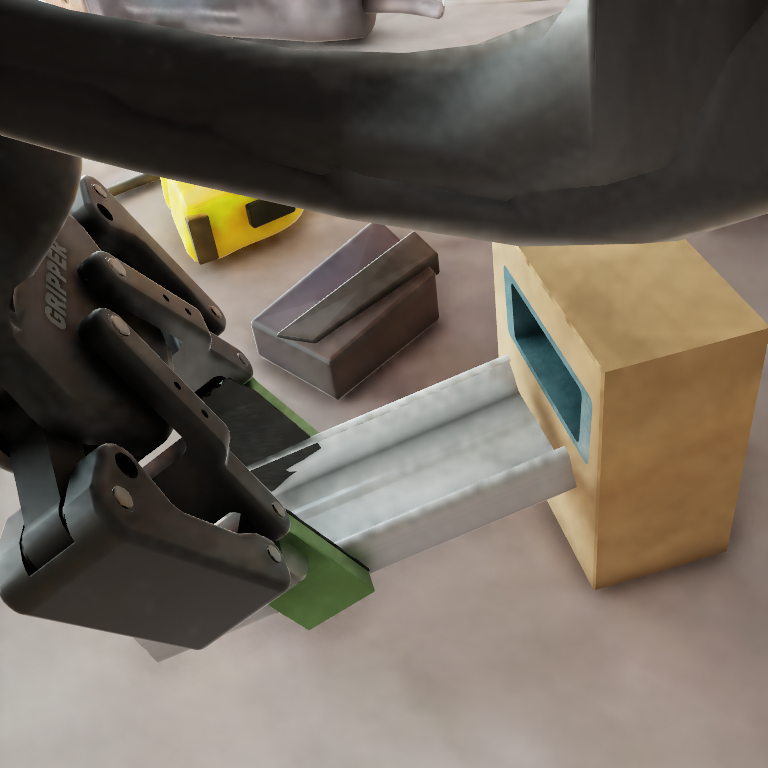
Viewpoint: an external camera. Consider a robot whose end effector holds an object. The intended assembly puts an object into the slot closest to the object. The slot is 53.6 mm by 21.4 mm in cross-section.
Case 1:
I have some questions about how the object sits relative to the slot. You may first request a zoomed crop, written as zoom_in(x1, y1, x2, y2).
zoom_in(240, 220, 710, 690)
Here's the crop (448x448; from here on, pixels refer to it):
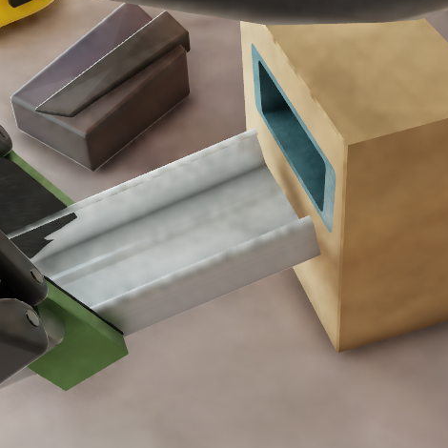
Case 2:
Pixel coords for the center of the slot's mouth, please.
[289, 134]
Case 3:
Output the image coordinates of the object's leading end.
[286, 189]
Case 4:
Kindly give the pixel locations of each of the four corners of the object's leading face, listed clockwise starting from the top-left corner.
[253, 126], [313, 221], [323, 260], [264, 162]
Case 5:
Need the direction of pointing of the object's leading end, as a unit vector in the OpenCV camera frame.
[0.92, -0.39, -0.01]
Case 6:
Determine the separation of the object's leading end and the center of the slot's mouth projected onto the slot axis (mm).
4.5 mm
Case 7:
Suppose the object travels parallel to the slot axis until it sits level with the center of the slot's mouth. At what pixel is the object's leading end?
[300, 185]
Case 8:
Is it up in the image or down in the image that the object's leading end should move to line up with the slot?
Up
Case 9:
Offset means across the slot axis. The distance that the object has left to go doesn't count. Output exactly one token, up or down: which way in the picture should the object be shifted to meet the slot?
up
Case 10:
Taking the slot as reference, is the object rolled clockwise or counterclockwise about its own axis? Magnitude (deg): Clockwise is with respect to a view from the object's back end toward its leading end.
Counterclockwise, 3 degrees
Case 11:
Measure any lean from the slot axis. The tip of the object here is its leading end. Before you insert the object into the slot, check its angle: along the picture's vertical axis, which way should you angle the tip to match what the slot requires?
Down
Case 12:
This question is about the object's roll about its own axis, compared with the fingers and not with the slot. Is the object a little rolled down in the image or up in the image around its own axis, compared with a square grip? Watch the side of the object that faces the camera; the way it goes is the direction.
Up
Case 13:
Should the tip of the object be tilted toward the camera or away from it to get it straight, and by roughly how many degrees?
Away from the camera, 7°
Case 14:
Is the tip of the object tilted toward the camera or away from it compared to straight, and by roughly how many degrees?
Toward the camera, 7°
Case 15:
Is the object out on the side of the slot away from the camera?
Yes
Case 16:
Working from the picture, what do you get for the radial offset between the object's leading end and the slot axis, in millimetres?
16.6 mm
